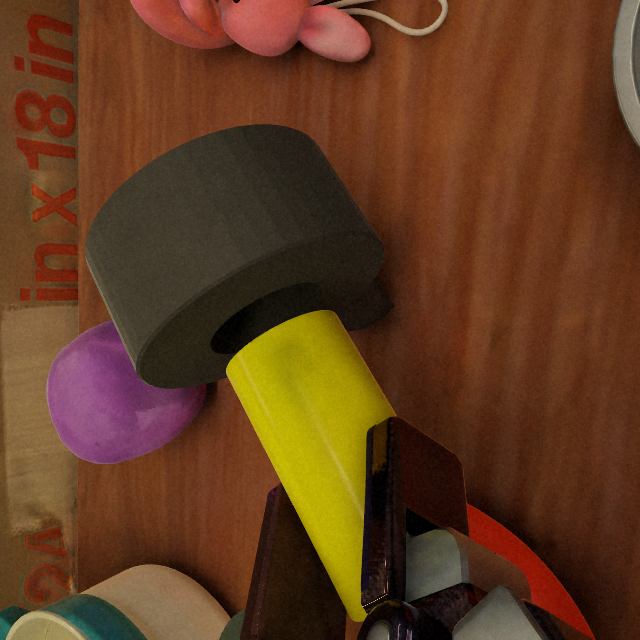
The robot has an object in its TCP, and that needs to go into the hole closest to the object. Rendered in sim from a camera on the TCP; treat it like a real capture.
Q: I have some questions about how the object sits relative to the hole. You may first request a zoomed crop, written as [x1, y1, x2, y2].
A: [90, 210, 430, 550]
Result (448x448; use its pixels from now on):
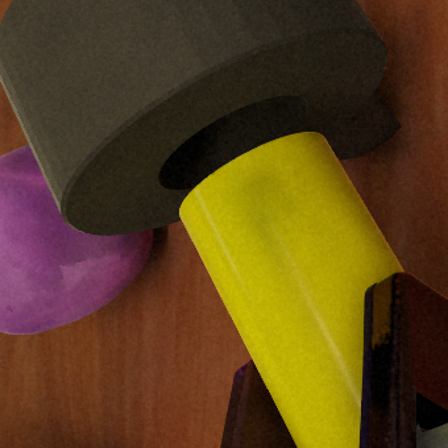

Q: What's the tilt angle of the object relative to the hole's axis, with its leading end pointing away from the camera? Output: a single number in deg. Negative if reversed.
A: 0

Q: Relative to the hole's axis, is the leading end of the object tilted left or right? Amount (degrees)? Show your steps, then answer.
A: Leading end at x=253, y=176
30 mm back along its center line: x=334, y=325
If it were straight, that would be at x=334, y=324
The difference has a component of 0.8 px left
At about 5.9 px/mm, that's 0.8 / 5.9 = 0.1 mm
Its tail end leans asin(0.1 / 30) = 0° that way
Answer: 0°

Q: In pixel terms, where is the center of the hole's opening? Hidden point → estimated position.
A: x=235, y=144

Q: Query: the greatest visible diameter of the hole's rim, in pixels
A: 168 px

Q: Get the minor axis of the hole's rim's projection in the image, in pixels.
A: 56 px

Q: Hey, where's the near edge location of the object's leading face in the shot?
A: x=240, y=154

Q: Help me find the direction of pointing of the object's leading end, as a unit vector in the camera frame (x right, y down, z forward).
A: [-0.48, -0.83, 0.28]

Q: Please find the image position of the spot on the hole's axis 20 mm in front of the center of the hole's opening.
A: x=286, y=237

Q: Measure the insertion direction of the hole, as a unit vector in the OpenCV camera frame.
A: [-0.48, -0.83, 0.29]

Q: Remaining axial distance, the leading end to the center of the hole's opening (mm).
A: 7.5 mm

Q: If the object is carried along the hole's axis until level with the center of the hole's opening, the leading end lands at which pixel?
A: x=234, y=142

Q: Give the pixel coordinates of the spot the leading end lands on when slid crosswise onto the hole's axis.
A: x=254, y=178
